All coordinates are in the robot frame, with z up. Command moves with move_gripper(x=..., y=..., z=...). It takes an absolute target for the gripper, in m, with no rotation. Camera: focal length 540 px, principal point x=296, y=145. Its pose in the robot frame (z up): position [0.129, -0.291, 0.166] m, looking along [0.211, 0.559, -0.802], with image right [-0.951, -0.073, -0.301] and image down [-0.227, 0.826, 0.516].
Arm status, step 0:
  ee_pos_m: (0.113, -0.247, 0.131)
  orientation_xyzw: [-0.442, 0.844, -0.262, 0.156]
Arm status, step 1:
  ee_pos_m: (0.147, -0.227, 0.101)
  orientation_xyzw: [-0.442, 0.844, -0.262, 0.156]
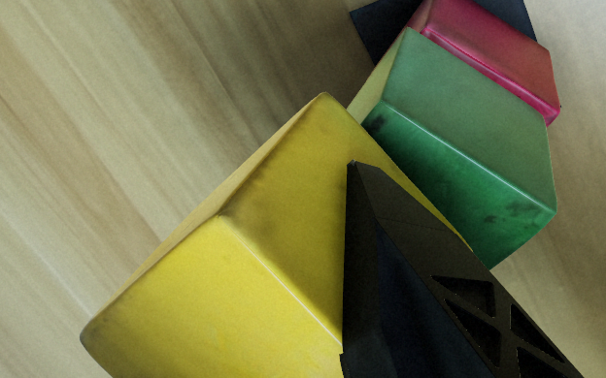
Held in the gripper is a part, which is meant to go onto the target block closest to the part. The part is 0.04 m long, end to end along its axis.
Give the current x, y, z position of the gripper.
(0.147, -0.227, 0.101)

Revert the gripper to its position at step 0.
move_gripper(x=0.113, y=-0.247, z=0.131)

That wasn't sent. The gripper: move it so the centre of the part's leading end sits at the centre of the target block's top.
move_gripper(x=0.133, y=-0.224, z=0.091)
